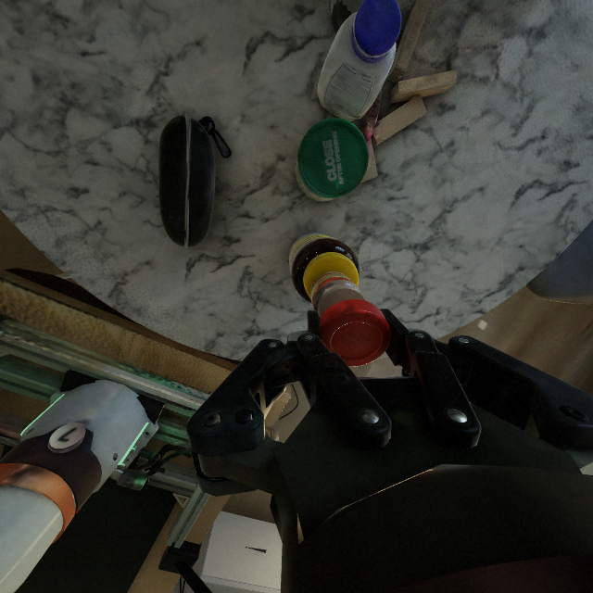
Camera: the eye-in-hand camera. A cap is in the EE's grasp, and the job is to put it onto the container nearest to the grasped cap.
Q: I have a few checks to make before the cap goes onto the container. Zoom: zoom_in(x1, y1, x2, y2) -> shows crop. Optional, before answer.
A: zoom_in(250, 260, 380, 390)
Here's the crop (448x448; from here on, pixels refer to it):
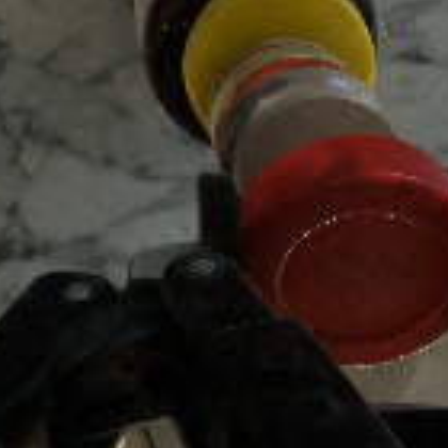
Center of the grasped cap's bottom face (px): (347, 233)
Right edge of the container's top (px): (405, 175)
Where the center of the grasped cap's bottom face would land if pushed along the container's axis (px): (301, 159)
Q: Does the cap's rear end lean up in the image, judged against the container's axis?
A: No
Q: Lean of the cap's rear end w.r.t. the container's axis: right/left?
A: Left
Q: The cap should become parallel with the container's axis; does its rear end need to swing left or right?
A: Right
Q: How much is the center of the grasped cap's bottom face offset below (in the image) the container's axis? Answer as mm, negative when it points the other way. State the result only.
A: -4.5
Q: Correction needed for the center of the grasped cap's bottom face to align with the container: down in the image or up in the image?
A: Down
